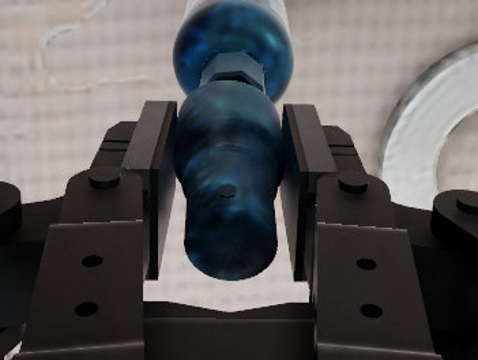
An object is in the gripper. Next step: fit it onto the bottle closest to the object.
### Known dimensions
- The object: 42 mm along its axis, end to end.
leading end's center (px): (229, 123)
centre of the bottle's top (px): (232, 103)
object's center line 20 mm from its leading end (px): (227, 174)
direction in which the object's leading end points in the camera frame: [-0.03, -0.41, 0.91]
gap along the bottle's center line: 23.3 mm
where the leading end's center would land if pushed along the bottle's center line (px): (231, 87)
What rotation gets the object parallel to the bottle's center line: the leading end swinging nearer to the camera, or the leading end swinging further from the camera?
further
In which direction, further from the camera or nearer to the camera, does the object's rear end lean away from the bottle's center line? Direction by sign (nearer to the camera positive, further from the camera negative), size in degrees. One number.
-7.5
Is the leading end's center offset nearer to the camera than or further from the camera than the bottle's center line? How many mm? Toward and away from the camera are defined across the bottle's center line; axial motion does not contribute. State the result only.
4.6 mm nearer
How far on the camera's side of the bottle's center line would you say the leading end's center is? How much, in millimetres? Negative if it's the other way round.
+4.6
